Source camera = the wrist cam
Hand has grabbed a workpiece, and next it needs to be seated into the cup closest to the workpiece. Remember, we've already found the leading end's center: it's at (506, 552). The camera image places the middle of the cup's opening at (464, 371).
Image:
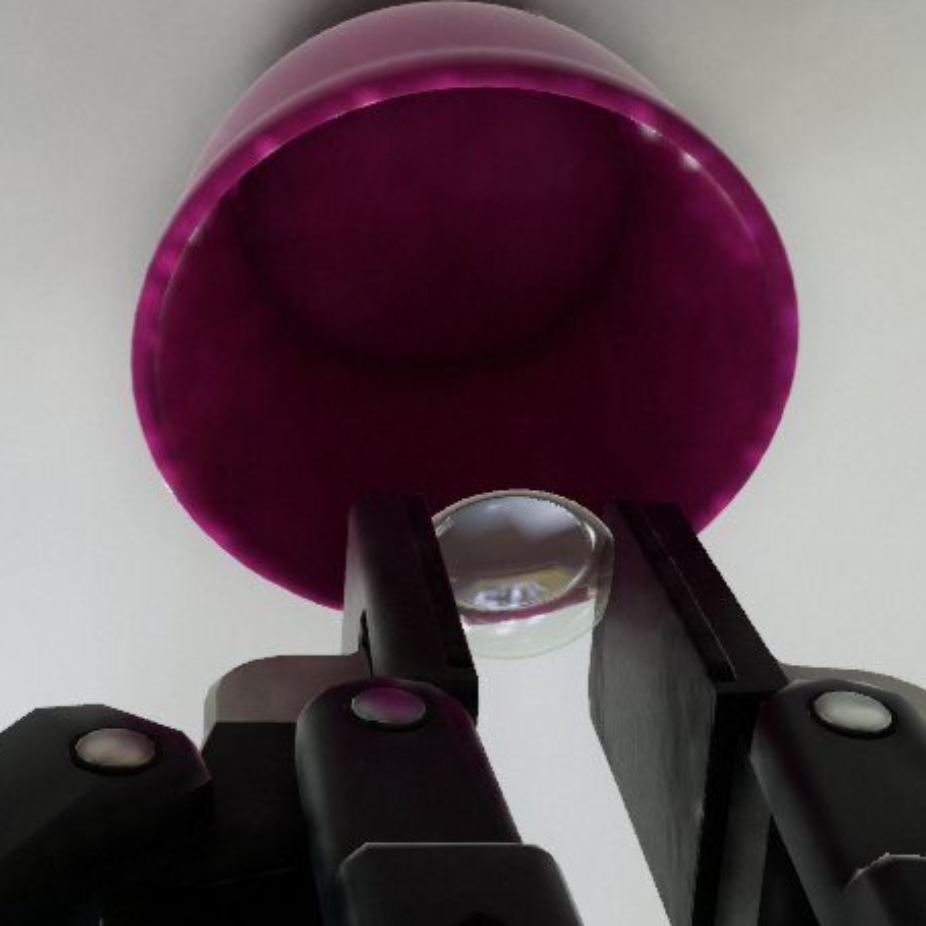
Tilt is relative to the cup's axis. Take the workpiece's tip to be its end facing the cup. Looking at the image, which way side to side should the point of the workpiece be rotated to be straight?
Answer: Left

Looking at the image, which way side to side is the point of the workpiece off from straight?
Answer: Right

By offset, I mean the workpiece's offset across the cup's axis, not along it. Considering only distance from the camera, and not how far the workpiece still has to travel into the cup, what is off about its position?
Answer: It is too far from the camera

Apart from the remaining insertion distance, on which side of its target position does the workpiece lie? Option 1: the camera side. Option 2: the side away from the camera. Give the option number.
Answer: 2

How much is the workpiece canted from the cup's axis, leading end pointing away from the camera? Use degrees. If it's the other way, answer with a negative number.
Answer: -8.3

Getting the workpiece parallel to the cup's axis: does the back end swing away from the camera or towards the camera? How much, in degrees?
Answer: towards, 8.3°
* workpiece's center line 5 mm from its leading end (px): (513, 595)
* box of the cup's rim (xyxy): [152, 88, 776, 613]
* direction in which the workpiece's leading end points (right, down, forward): [-0.01, -0.60, 0.80]
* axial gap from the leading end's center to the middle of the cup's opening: 4.2 mm
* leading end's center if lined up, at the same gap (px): (469, 398)
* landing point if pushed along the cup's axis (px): (501, 523)
